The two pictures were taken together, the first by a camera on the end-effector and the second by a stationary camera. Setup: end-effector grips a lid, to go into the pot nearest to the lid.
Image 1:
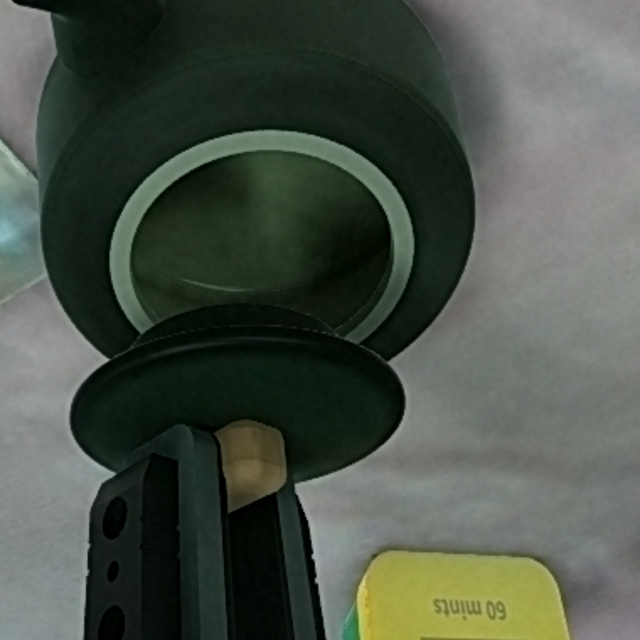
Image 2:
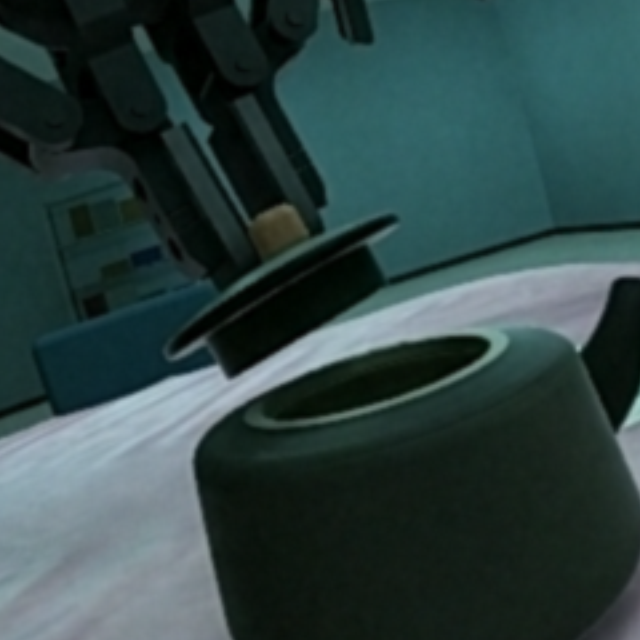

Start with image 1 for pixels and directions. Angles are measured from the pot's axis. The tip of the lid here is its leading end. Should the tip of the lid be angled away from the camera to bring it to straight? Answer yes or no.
yes

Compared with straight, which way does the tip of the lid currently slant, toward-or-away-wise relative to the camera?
Toward the camera

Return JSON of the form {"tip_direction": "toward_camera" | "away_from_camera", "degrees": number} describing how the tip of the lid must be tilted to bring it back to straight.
{"tip_direction": "away_from_camera", "degrees": 15}

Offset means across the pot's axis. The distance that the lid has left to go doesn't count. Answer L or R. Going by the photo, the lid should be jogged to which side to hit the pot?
R

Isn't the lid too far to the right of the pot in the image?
No

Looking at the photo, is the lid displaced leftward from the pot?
Yes

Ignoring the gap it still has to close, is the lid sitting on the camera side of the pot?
No
